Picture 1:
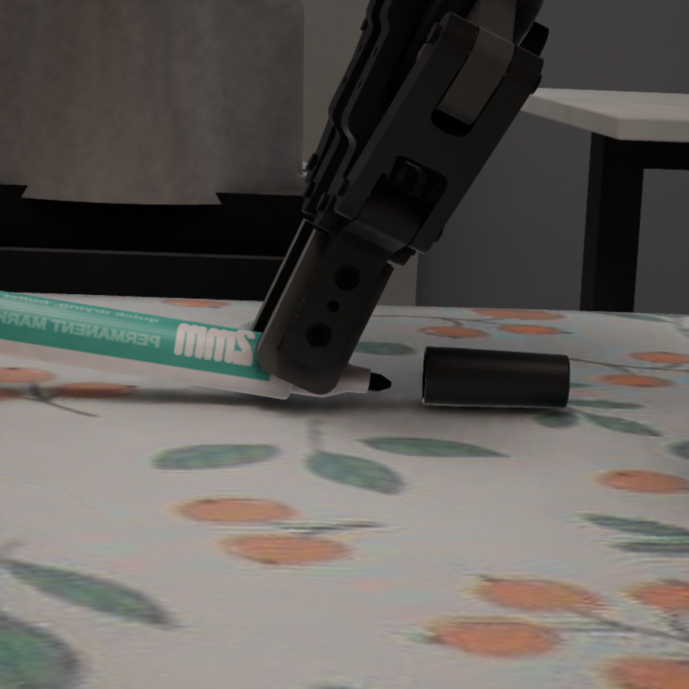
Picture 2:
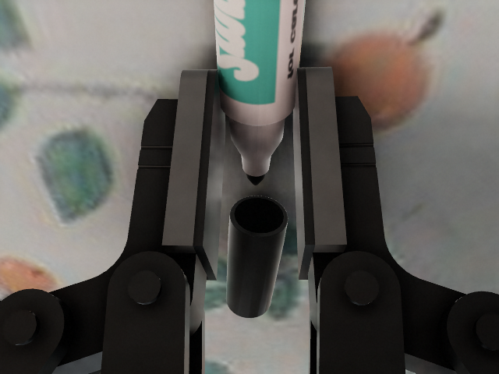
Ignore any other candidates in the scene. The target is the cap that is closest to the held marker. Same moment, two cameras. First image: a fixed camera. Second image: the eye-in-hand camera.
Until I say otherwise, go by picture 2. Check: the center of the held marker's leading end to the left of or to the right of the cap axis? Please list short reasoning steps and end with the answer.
Leading end at (255, 183), cap at (259, 214)
Gap along the axis ≈ 8.7 mm
Pushed straight in, it lands at (252, 207)
Its miss has a component of 7.1 px to the left
Scale that way ≈ 3.82 px/mm
Offset = 7.1 / 3.82 = 1.9 mm
Answer: left
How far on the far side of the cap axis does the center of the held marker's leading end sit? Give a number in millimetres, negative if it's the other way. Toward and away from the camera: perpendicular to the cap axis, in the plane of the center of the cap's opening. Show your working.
Picture 2: leading end at (255, 183), cap at (259, 214)
Picture 1: leading end at (390, 384), cap at (424, 375)
Let g be the gap along the axis, d the offset away from picture 2's camera, and s the offset to the right in picture 2
s ≈ -1.9 mm
In picture 2 it looks 7.8 mm out along the axis: 0.71 g + 0.71 d + 0.01 s = 7.8
In picture 1 it looks 8.6 mm out along the axis: 1.0 g + 0.02 d + 0.06 s = 8.6
Solving: g = 8.7 mm, d = 2.3 mm
Answer: +2.3
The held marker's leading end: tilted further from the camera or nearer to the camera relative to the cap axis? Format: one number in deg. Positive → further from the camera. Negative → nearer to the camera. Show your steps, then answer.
Leading end at (255, 183)
30 mm back along its center line: (257, 87)
If it were straight, that would be at (267, 77)
The difference has a component of 9.6 px nearer to the camera
At about 2.43 px/mm, that's 9.6 / 2.43 = 4.0 mm
Its tail end leans asin(4.0 / 30) = 8° that way, so its leading end points further from the camera
Answer: +8
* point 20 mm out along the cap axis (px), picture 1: (347, 372)
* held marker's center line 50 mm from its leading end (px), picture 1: (200, 354)
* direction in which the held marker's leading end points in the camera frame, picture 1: [0.98, 0.16, 0.11]
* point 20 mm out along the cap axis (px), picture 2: (266, 154)
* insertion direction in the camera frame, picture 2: [-0.08, 0.74, 0.67]
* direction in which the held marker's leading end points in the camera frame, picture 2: [-0.01, 0.65, 0.76]
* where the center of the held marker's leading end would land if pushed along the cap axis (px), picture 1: (424, 386)
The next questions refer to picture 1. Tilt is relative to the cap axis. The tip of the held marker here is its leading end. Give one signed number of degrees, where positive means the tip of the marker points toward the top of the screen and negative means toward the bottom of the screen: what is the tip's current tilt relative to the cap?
-7
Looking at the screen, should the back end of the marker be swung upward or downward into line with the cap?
downward
